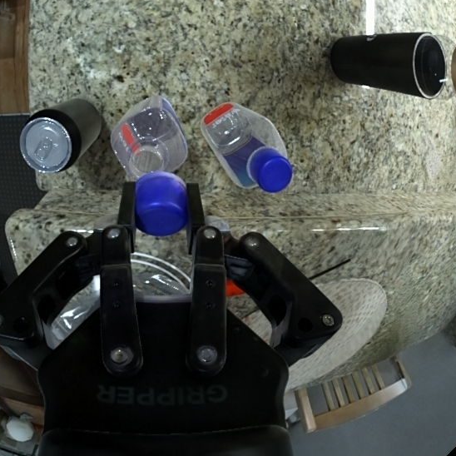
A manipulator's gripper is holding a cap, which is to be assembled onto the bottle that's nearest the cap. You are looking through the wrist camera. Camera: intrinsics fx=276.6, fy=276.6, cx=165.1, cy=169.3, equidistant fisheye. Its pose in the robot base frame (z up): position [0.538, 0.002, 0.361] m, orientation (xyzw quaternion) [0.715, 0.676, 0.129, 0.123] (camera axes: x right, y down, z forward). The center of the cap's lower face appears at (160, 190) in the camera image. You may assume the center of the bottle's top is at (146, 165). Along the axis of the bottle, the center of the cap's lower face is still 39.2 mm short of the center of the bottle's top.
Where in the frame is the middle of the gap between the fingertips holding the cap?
(159, 194)

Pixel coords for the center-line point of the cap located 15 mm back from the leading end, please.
(160, 210)

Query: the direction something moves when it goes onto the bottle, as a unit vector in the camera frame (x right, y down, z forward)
[-0.02, -0.35, 0.94]

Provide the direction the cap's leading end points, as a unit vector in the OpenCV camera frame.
[-0.02, -0.67, 0.74]

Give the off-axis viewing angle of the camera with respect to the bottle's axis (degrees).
20

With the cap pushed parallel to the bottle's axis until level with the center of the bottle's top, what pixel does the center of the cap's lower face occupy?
(160, 167)

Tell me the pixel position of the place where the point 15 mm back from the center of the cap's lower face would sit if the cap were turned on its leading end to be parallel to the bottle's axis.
(160, 202)

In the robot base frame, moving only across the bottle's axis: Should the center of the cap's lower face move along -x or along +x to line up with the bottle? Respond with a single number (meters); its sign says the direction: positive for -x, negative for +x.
+0.0021

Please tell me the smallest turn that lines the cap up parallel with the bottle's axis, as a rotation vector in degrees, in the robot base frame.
[-1, -22, 0]

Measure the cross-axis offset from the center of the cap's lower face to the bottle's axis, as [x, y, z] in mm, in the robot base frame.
[-2.1, -9.6, 0.0]

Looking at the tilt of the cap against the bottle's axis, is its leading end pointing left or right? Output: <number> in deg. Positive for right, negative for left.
-2

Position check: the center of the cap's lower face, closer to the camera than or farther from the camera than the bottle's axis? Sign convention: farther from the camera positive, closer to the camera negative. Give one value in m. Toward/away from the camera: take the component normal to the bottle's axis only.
+0.0007

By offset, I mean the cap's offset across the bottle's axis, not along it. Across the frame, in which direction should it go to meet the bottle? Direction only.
left

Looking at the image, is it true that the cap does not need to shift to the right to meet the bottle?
Yes

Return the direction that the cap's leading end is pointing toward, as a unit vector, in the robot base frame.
[-0.37, 0.02, -0.93]

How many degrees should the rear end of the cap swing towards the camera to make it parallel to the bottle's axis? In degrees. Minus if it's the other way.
+22

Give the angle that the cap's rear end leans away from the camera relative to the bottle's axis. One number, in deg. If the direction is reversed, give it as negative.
+22
